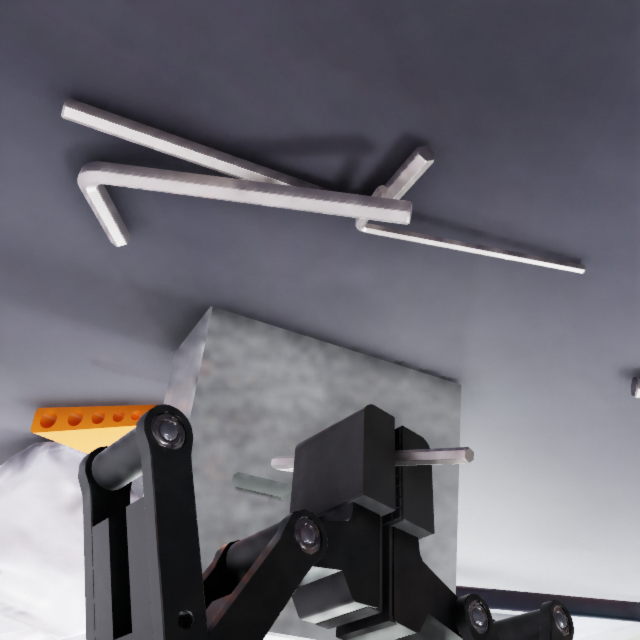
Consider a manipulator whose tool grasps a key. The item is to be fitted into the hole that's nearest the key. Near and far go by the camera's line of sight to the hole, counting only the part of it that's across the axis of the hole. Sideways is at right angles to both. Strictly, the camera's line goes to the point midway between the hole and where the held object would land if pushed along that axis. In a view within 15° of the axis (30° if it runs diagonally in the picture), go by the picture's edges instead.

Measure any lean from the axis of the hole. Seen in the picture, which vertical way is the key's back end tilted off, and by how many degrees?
Down, 15°
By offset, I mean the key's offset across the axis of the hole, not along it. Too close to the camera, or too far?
Too close.
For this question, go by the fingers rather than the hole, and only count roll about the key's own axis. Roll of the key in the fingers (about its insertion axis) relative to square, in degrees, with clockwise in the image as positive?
-15°
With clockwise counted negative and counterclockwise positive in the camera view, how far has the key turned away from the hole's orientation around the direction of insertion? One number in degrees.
+8°
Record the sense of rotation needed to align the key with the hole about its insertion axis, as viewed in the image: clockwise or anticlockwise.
clockwise
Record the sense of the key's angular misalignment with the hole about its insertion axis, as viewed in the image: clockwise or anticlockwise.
anticlockwise
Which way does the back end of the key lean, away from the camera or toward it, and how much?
Away from the camera, 5 degrees.
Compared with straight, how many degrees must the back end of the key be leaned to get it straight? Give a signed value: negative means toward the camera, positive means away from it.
-5°
